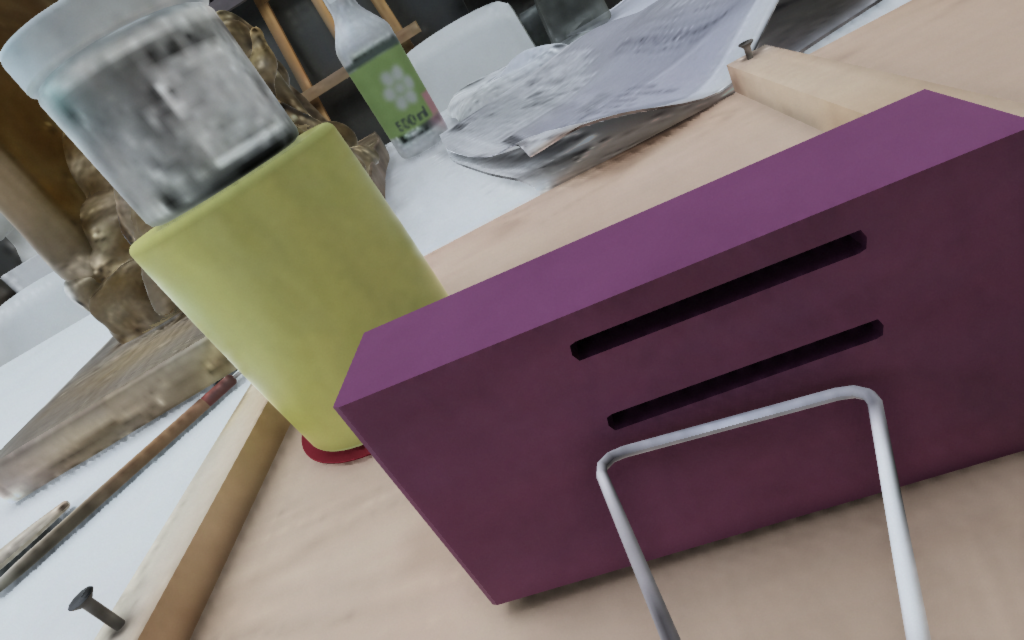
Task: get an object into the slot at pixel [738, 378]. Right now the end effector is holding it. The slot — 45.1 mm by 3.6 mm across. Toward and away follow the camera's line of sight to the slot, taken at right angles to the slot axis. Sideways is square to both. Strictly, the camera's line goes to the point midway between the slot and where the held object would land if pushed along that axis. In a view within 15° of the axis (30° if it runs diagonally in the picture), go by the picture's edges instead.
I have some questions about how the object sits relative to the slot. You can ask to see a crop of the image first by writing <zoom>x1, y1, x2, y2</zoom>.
<zoom>380, 20, 1000, 640</zoom>
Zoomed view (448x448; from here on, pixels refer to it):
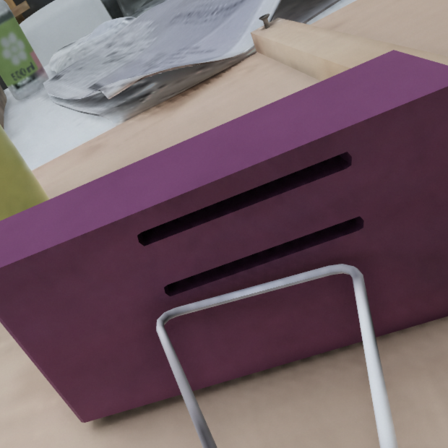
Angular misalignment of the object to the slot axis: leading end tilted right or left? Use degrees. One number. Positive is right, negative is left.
1
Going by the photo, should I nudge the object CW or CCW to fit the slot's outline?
Nudge it 3° CCW.
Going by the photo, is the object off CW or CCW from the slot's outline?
It's off 3° CW.
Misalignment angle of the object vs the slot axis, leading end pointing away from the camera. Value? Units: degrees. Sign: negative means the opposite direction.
12
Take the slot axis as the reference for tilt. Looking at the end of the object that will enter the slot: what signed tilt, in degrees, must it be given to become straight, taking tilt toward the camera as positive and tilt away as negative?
12°
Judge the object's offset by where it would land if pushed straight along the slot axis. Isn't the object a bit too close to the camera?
No
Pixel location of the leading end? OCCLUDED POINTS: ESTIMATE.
(248, 289)
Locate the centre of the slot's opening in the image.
(259, 258)
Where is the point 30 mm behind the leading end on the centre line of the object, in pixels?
(288, 384)
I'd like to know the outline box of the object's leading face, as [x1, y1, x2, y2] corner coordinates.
[162, 263, 343, 313]
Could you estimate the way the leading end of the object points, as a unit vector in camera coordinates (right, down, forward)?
[0.12, -0.34, 0.93]
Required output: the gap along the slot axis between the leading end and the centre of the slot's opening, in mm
3.5 mm
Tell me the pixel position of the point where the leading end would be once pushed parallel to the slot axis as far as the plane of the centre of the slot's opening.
(243, 279)
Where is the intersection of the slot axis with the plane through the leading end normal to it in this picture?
(264, 268)
